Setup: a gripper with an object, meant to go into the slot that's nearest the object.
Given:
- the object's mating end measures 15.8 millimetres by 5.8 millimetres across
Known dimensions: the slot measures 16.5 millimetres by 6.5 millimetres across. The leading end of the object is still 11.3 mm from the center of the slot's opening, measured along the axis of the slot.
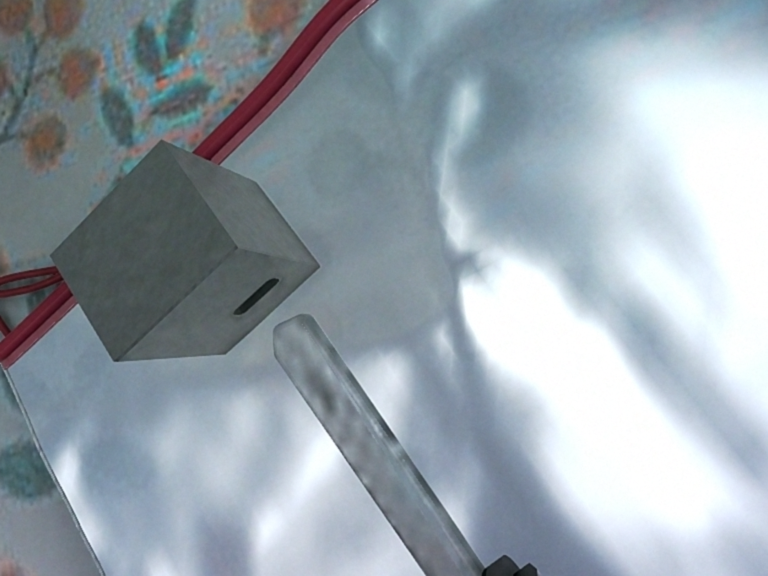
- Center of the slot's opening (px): (256, 296)
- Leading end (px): (282, 321)
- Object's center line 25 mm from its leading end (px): (332, 393)
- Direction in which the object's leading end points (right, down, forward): [-0.59, -0.78, 0.23]
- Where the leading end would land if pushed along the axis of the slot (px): (260, 291)
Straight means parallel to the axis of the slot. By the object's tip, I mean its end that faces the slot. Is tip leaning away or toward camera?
toward
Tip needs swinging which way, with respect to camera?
Away from the camera.
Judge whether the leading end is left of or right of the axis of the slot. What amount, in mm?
2 mm right
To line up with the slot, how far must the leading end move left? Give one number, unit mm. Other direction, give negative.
2
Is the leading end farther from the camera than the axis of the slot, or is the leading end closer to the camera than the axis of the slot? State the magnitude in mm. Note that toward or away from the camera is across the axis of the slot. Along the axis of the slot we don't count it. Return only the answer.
2 mm closer
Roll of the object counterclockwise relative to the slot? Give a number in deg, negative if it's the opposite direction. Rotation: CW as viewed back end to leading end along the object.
6
